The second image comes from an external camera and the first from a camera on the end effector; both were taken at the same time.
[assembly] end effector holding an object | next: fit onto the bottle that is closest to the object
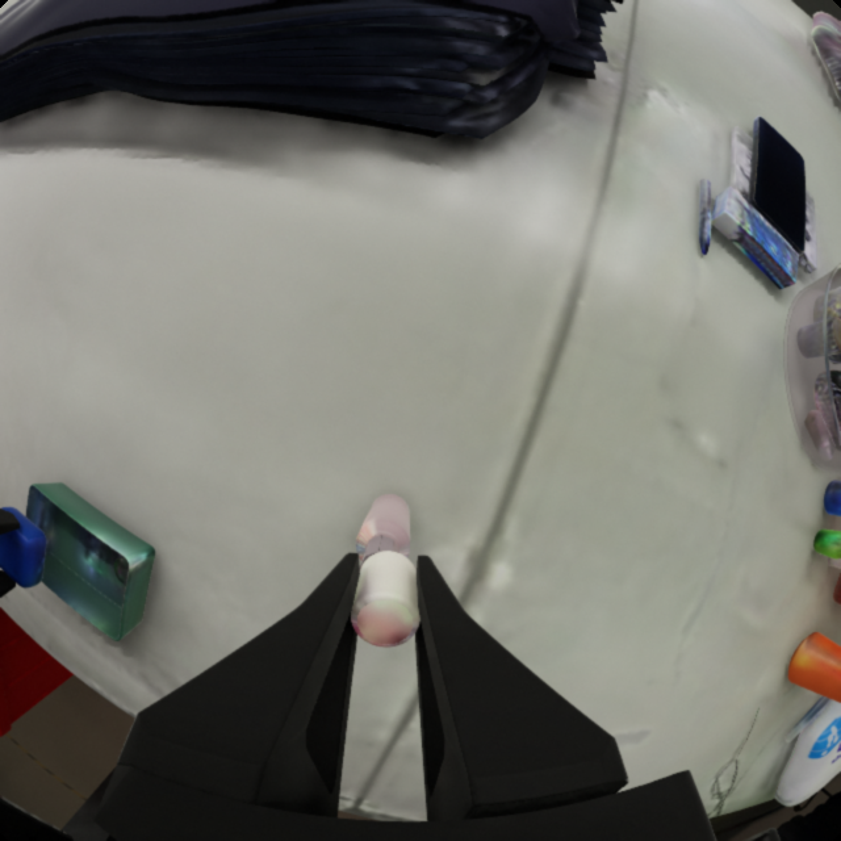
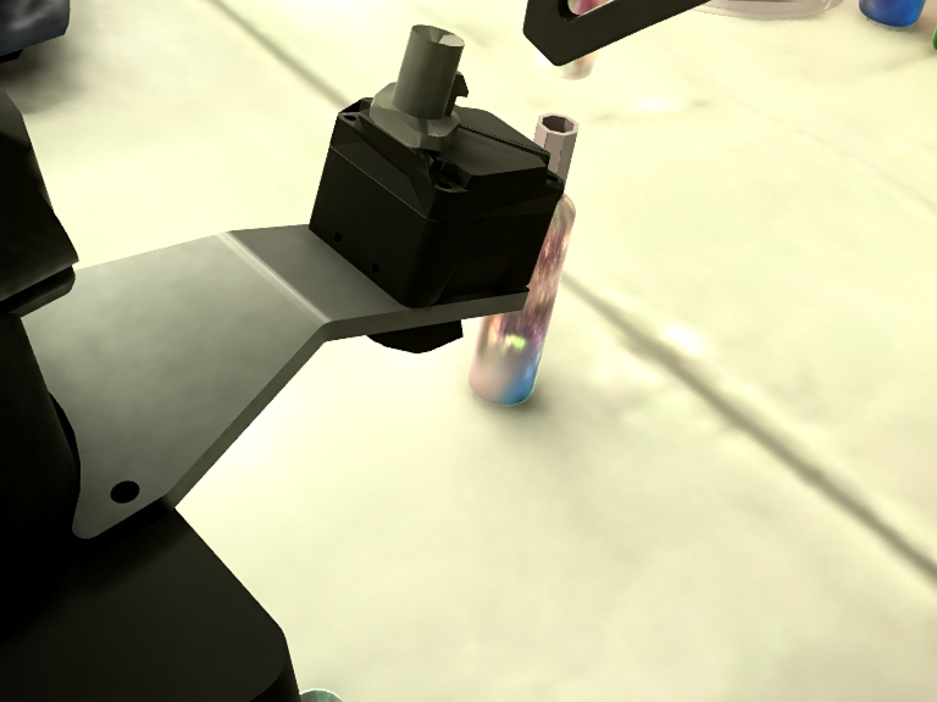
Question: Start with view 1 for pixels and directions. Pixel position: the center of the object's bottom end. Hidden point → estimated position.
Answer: (388, 574)
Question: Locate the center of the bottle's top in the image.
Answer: (378, 569)
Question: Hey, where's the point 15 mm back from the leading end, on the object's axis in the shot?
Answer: (386, 600)
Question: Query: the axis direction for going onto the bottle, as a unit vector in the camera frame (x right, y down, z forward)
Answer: [-0.03, 0.03, 1.00]
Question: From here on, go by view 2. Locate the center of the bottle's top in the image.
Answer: (558, 124)
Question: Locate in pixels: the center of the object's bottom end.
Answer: (562, 65)
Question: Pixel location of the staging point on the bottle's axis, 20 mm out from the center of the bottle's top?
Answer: (572, 61)
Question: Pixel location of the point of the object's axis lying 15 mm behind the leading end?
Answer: (579, 19)
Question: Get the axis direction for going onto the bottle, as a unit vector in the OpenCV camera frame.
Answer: [-0.15, 0.77, 0.62]
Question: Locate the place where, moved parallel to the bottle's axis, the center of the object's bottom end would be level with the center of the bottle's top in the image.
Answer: (552, 113)
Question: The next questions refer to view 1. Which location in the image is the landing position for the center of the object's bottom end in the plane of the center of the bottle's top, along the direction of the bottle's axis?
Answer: (390, 558)
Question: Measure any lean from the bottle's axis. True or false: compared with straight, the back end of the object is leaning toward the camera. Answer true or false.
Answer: false
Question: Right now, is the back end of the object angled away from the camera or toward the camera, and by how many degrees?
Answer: Away from the camera, 7.3 degrees
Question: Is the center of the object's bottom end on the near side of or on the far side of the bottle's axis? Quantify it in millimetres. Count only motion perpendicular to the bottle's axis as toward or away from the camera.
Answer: 4.6 mm to the near side
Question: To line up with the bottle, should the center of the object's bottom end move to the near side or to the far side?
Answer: far side
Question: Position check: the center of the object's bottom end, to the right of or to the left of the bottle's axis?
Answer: right
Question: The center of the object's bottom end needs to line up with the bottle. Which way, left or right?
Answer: left
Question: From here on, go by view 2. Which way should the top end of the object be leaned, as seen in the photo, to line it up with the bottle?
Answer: Left
